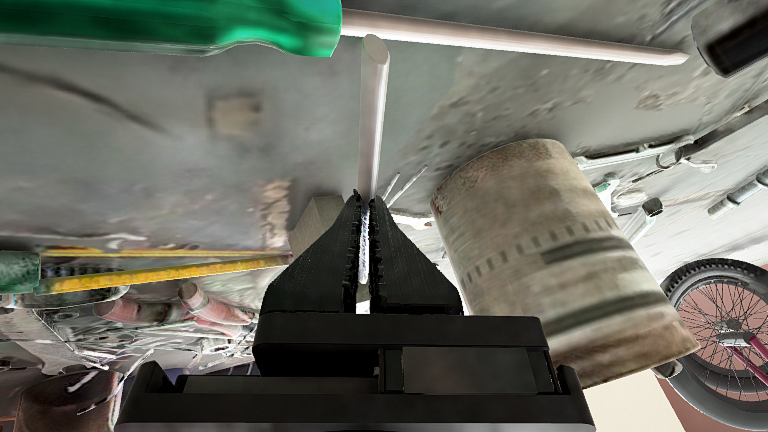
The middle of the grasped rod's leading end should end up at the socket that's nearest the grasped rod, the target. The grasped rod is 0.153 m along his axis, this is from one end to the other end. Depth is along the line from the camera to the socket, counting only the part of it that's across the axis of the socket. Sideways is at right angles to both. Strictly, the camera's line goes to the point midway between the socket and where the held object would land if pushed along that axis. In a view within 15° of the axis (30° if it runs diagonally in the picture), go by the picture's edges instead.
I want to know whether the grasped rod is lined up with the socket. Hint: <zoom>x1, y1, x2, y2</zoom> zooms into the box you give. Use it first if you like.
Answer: <zoom>330, 210, 450, 330</zoom>
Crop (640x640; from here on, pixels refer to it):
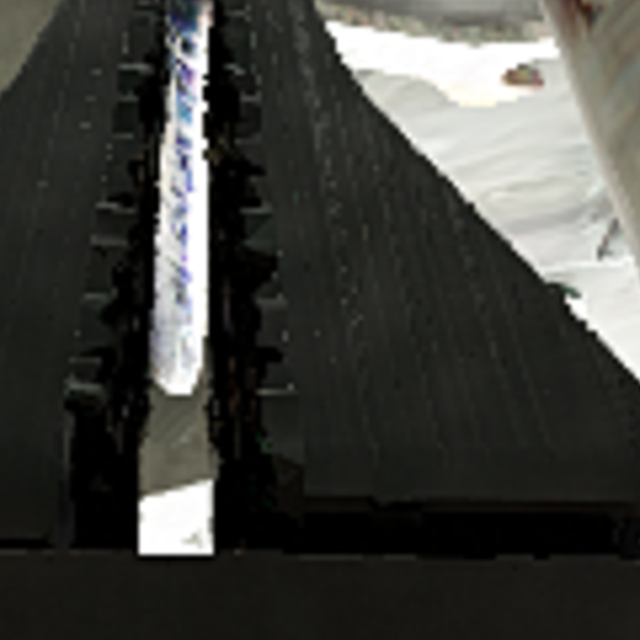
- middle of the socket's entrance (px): [152, 369]
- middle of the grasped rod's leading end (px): [166, 342]
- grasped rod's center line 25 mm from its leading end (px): [172, 244]
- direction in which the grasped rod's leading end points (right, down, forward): [-0.07, 0.51, 0.86]
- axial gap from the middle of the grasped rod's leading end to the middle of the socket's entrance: 8.0 mm
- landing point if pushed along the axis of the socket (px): [137, 370]

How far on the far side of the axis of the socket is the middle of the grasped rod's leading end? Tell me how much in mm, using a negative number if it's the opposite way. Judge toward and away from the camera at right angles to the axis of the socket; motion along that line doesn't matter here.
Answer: -1.5

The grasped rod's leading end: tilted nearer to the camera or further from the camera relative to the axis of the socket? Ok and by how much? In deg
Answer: 16° further
